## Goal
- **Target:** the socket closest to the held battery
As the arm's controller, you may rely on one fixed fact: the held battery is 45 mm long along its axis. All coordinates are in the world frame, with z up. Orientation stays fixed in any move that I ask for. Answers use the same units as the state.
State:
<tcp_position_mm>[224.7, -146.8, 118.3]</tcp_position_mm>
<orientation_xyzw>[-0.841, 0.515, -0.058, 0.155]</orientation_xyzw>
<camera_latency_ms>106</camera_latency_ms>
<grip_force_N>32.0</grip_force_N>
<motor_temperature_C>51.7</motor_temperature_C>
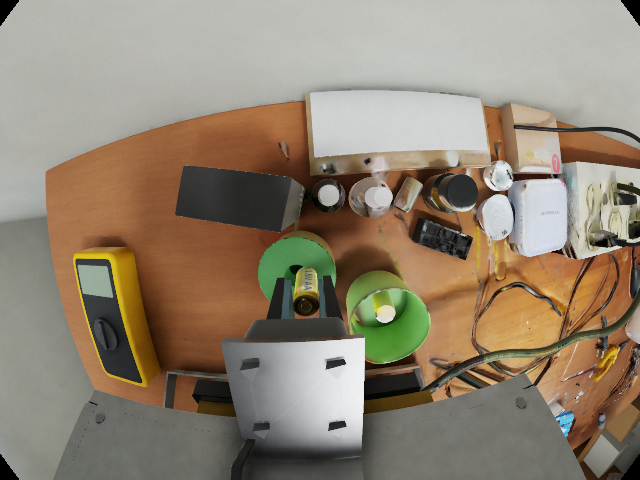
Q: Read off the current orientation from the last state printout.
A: [-0.841, 0.515, -0.058, 0.155]
